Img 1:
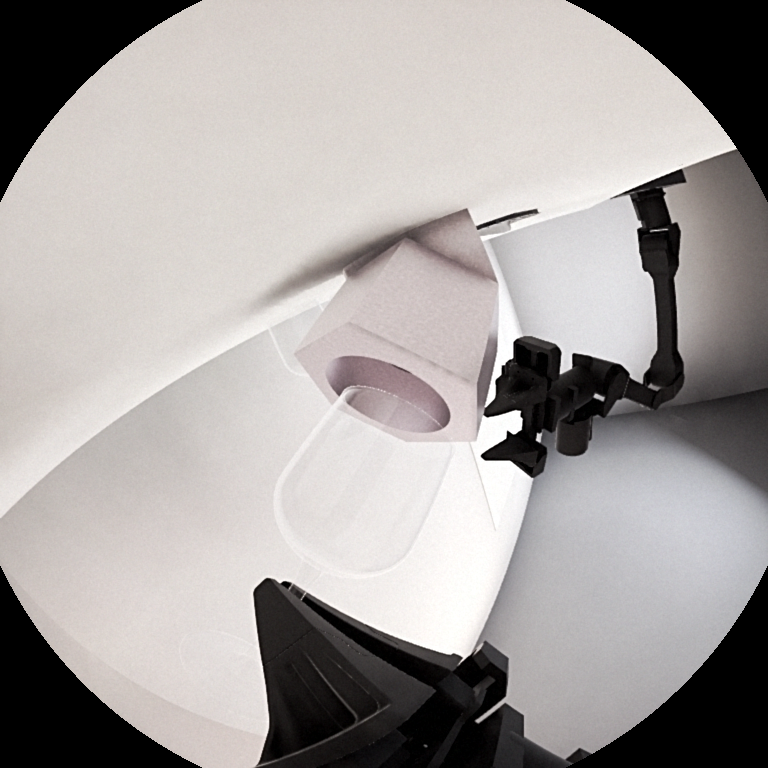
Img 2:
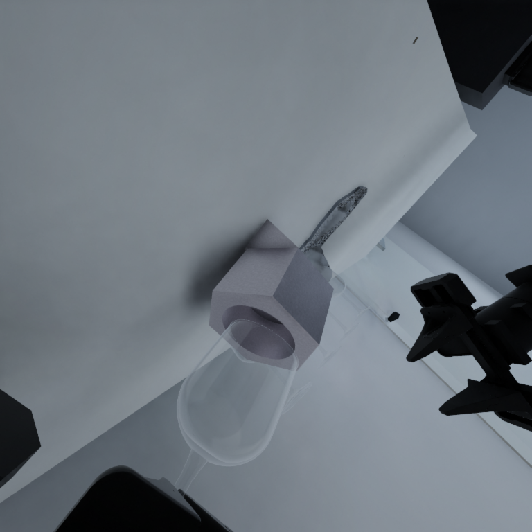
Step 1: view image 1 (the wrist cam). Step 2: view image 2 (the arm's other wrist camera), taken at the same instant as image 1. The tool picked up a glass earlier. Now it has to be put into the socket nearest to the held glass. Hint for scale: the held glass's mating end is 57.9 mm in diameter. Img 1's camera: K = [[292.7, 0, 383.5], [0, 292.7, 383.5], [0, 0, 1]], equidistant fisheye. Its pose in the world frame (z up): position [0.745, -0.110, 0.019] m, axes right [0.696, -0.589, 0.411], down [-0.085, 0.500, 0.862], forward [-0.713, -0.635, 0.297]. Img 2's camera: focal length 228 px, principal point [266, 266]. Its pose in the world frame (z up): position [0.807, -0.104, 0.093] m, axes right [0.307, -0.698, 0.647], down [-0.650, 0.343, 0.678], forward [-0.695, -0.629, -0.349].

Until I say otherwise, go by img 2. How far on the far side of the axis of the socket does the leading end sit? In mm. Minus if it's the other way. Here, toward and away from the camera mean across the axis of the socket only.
-5.6

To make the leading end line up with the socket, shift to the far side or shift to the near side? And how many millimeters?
far side, 5.6 mm
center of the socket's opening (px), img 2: [256, 334]
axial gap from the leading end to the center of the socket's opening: 9.2 mm
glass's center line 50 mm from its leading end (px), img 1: [335, 529]
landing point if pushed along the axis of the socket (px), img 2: [267, 335]

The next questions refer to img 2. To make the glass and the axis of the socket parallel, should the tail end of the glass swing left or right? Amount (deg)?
right, 5°

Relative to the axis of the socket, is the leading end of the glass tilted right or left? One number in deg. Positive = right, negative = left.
5

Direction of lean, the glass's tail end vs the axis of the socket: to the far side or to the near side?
far side
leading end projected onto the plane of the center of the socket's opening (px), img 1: [404, 408]
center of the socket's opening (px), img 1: [385, 399]

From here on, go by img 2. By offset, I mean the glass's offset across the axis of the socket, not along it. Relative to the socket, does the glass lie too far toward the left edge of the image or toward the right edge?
It lies too far toward the right edge.

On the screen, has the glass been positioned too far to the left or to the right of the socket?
It has been positioned too far to the right.
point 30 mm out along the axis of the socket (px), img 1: [357, 460]
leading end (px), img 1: [397, 425]
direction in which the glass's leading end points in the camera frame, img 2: [0.47, -0.60, 0.64]
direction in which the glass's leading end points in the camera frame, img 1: [0.48, -0.76, 0.44]
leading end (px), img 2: [262, 345]
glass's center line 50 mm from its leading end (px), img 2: [219, 420]
